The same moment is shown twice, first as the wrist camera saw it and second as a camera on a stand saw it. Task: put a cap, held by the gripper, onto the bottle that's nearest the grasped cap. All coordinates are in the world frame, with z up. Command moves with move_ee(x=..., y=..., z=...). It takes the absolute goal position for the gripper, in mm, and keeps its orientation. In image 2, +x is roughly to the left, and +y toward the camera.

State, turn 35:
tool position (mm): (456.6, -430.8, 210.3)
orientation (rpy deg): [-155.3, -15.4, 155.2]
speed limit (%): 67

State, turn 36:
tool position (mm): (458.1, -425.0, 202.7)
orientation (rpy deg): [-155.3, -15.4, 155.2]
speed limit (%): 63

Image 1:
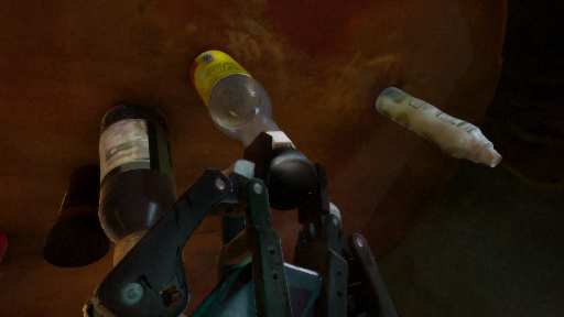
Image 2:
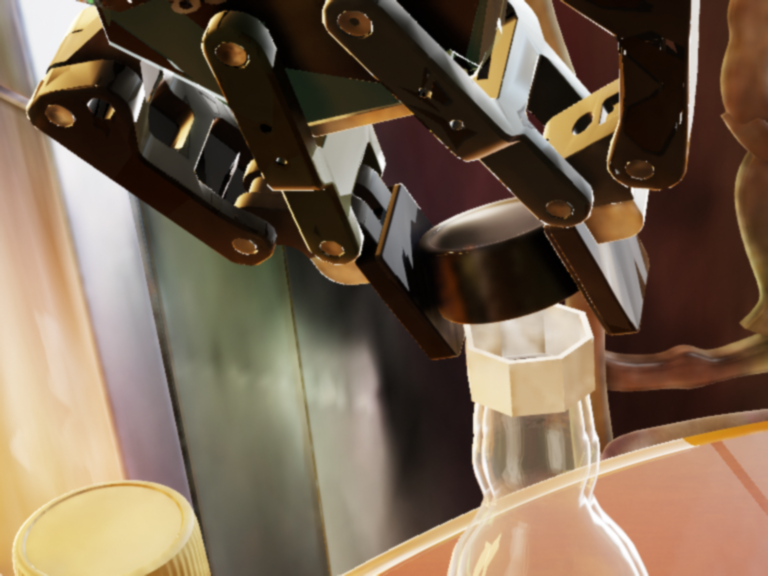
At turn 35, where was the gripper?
(456.6, -430.8, 210.3)
